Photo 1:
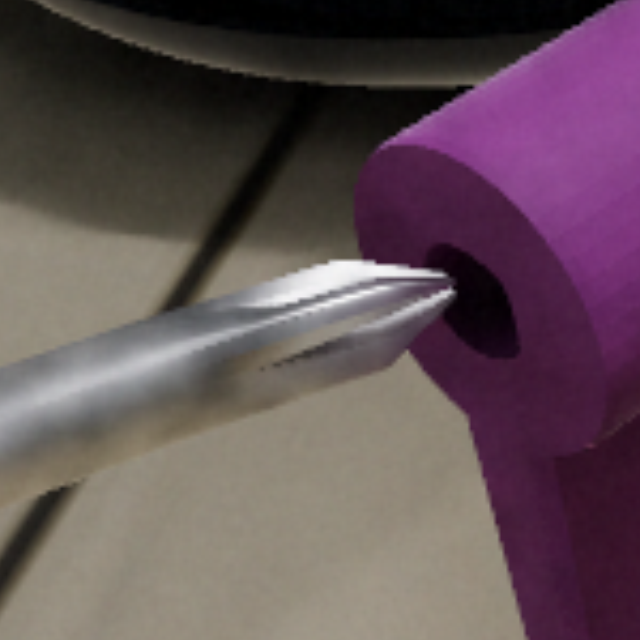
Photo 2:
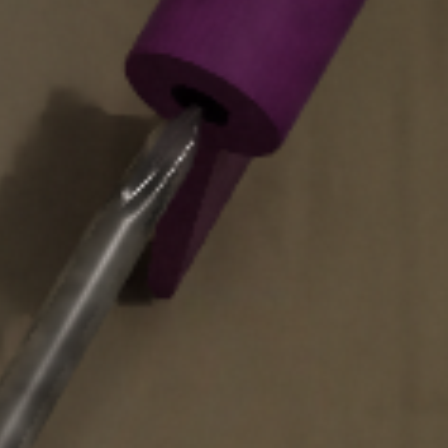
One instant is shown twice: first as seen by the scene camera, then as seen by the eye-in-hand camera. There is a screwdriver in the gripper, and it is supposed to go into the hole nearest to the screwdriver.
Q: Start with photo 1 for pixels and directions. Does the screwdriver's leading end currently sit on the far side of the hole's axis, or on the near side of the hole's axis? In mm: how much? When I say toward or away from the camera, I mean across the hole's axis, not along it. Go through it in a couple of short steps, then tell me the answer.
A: Photo 1: leading end at (446, 285), hole at (471, 302)
Photo 2: leading end at (196, 109), hole at (201, 105)
Let g be the gap along the axis, d the offset away from photo 1's camera, and s the offset downward in photo 1
s ≈ -1.3 mm
In photo 1 it looks 0.5 mm out along the axis: 0.88 g + 0.48 d = 0.5
In photo 2 it looks -0.2 mm across the axis (right is positive): -0.71 d + 0.7 s = -0.2
Solving: g = 1.1 mm, d = -1.0 mm
So: Near side, 1.0 mm

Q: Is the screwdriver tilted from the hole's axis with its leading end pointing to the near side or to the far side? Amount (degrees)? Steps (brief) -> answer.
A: If it were straight, the screwdriver would be seen about 62° from end-on
It's seen about 52° from end-on
Its back end leans 62 - 52 = 10° to the near side, so its leading end points to the far side
So: Far side, 10°

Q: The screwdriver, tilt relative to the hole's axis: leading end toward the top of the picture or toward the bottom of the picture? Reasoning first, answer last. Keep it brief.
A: Leading end at (446, 285)
10 mm back along its center line: (273, 346)
If it were straight, that would be at (277, 393)
The difference has a component of 40.5 px toward the top of the picture
At about 22.33 px/mm, that's 40.5 / 22.33 = 1.8 mm
Its back end leans asin(1.8 / 10) = 10° that way, so its leading end points toward the bottom of the picture
So: Down

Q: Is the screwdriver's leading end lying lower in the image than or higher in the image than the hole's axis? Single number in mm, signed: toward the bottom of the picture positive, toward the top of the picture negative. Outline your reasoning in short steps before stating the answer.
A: Leading end at (446, 285), hole at (471, 302)
Gap along the axis ≈ 1.1 mm
Pushed straight in, it lands at (465, 273)
Its miss has a component of 27.9 px toward the top of the picture
Scale that way ≈ 21.37 px/mm
Offset = 27.9 / 21.37 = 1.3 mm
So: -1.3

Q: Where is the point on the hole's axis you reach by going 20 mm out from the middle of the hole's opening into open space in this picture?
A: (130, 522)

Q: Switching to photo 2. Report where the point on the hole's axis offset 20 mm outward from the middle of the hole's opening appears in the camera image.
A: (97, 283)

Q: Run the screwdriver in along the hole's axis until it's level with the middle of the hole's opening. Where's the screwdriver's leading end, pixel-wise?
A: (202, 98)
